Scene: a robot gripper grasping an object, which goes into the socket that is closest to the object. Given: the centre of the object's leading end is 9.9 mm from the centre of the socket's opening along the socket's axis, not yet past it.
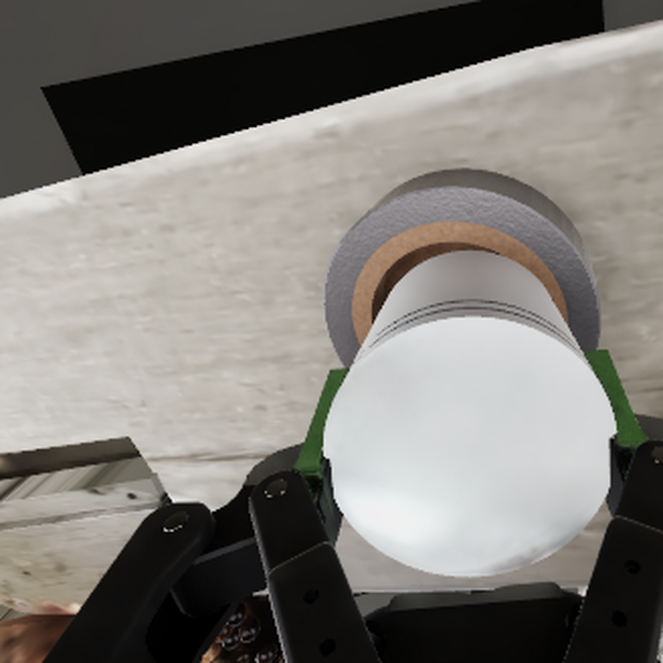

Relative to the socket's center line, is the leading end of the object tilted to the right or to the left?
left

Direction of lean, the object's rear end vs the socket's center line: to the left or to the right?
right

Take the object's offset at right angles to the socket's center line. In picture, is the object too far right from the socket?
Yes

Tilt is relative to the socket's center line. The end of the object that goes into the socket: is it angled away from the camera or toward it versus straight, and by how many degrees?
Away from the camera, 12.1°

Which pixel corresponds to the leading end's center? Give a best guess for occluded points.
(469,340)

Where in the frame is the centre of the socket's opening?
(458,325)

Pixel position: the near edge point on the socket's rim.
(479,245)

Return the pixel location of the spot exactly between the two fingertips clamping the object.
(469,375)

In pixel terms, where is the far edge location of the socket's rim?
(439,393)

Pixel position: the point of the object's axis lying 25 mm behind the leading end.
(470,368)

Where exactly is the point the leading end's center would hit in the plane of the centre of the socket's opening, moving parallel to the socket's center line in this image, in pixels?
(473,326)
